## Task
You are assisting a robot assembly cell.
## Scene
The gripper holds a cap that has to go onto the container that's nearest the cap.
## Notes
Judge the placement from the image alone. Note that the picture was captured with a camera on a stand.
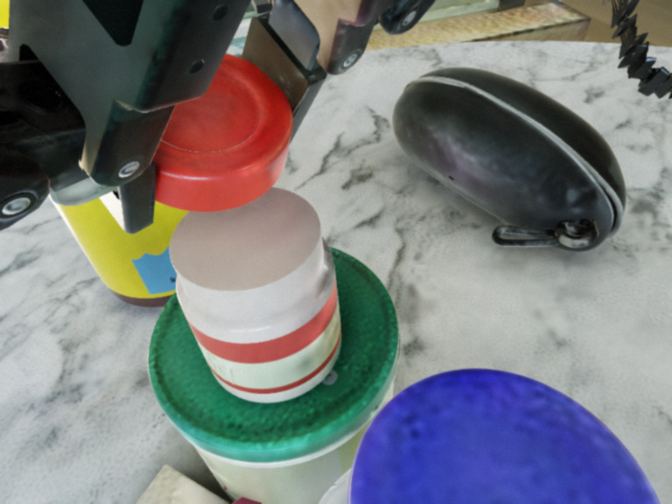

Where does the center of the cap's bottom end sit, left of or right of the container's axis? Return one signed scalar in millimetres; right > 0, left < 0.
-4
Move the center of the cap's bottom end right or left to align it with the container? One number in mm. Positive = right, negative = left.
+4
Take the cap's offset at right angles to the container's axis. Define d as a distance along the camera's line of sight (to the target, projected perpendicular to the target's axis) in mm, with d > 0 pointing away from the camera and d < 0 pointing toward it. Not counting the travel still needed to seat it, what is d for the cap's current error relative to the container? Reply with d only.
20
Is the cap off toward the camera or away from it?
away
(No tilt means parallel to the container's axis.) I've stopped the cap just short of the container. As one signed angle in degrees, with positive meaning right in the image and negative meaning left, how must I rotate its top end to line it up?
-10°
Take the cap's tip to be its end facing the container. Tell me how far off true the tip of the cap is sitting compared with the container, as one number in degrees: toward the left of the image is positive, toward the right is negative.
10°
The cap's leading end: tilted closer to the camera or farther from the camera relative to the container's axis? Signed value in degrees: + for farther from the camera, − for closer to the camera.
+18
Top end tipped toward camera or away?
toward
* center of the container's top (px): (245, 232)
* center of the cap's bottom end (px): (204, 144)
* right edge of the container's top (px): (317, 213)
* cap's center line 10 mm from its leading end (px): (203, 116)
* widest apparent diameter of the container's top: 154 px
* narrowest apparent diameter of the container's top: 102 px
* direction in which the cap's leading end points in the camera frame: [-0.20, 0.50, 0.84]
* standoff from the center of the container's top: 16 mm
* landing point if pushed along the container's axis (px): (218, 191)
